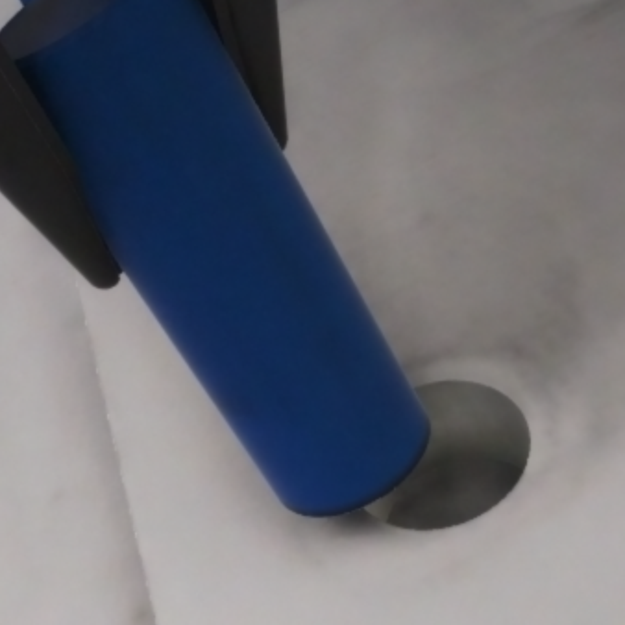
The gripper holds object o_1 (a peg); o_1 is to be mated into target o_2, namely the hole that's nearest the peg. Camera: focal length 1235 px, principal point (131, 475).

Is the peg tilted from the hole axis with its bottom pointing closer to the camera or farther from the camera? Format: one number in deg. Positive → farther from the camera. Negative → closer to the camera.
-13.0
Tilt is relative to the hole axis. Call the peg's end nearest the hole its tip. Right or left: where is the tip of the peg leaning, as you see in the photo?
right
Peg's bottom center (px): (352, 456)
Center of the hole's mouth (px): (435, 451)
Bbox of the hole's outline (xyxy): [347, 380, 528, 528]
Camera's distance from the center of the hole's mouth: 12.1 cm
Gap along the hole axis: 4.1 mm
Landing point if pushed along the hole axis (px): (364, 481)
